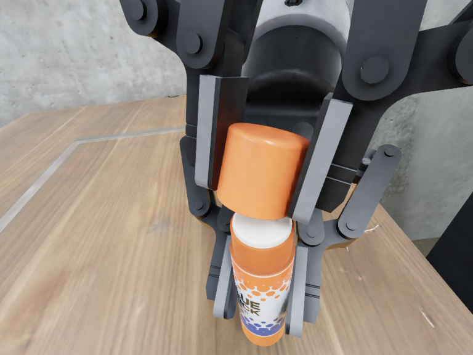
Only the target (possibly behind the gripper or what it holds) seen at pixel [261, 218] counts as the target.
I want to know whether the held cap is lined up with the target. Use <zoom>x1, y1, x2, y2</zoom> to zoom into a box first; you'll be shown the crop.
<zoom>150, 110, 330, 290</zoom>
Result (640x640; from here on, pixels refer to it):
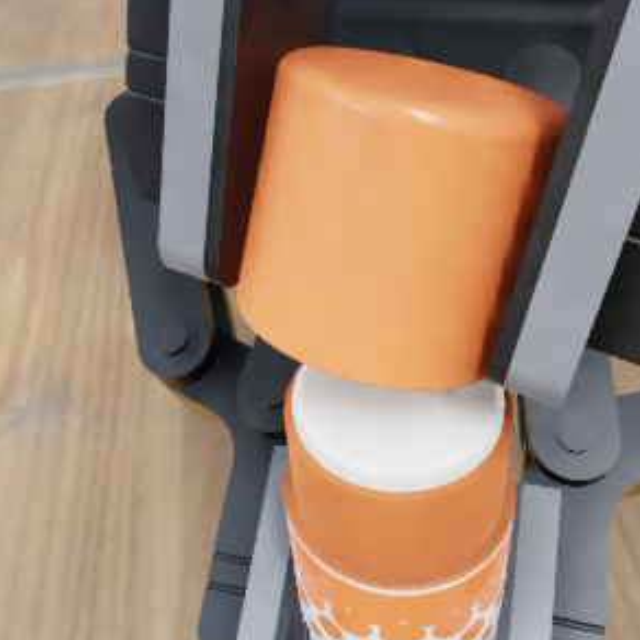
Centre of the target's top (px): (395, 386)
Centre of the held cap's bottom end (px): (369, 316)
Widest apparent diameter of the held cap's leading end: 273 px
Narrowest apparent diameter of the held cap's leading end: 117 px
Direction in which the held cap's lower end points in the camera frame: [-0.19, 0.91, 0.36]
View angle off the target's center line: 42°
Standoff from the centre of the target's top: 9.5 mm
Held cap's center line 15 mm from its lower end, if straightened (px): (363, 195)
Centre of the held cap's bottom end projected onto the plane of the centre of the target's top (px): (372, 380)

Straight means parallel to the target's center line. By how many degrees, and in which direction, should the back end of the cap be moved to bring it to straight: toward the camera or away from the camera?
17°, toward the camera

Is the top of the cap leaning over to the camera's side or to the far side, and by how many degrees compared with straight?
To the far side, 17 degrees.

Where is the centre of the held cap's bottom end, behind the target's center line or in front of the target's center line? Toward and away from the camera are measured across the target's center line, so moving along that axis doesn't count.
Behind

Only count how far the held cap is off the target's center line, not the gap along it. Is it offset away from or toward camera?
Away

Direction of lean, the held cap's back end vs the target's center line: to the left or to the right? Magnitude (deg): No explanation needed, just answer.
15° right
